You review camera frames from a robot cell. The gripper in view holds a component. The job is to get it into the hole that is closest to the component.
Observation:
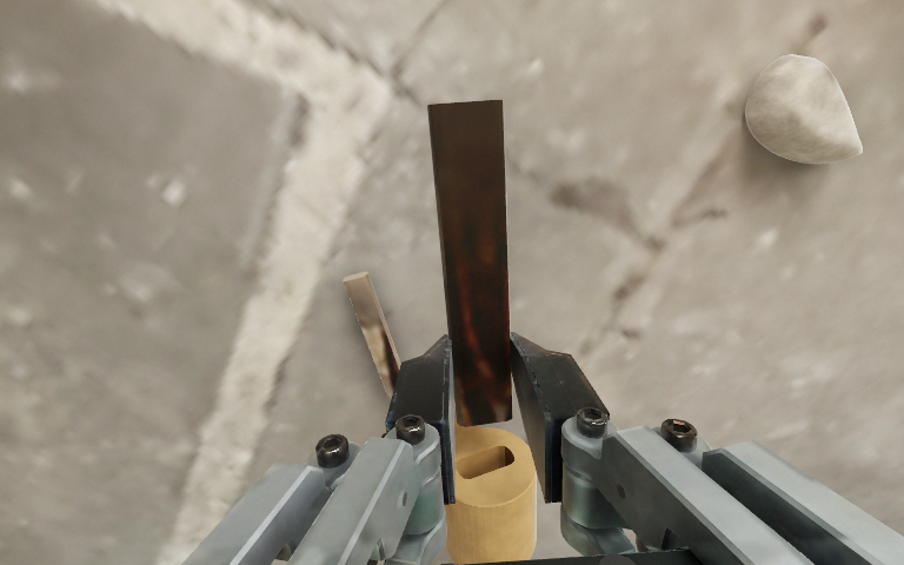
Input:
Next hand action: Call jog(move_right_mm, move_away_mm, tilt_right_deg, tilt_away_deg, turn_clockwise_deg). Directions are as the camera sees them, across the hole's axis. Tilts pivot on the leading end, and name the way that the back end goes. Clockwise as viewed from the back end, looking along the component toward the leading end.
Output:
jog(-0.6, 0.3, 0, 0, -13)
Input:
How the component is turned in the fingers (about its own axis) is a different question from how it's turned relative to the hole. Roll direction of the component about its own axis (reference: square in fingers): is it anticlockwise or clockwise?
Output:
anticlockwise
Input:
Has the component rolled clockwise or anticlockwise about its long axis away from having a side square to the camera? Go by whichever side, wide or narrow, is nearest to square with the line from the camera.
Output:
anticlockwise
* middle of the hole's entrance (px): (485,461)
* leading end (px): (484,416)
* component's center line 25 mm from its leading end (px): (480,354)
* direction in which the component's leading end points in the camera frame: [0.08, 0.93, 0.35]
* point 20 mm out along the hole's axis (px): (482,417)
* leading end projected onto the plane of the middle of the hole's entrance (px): (487,462)
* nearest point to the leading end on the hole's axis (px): (482,416)
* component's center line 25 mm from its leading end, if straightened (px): (481,354)
